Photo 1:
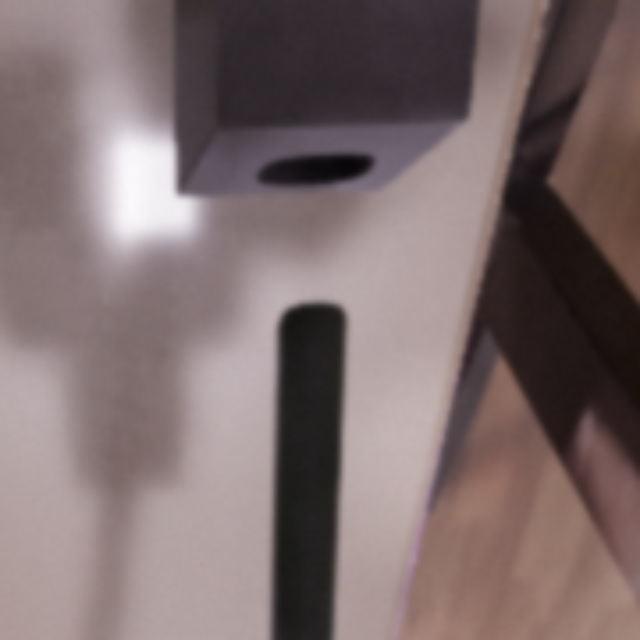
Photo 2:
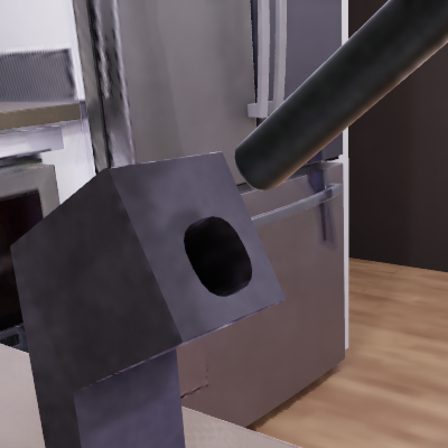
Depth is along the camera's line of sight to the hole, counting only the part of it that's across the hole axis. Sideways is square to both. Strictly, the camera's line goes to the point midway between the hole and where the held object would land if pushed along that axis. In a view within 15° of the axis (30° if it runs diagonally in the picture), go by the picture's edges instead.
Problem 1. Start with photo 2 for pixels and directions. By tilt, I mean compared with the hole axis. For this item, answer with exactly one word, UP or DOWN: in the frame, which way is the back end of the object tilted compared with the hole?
UP
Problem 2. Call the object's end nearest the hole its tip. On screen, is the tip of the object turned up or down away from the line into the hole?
down
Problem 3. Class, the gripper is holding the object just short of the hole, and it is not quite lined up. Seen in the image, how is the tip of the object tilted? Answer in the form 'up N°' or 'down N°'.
down 7°
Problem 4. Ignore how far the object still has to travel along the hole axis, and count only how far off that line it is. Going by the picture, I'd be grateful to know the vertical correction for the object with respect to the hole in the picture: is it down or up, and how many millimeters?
Down, 8 mm
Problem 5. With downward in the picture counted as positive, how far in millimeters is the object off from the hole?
-8 mm
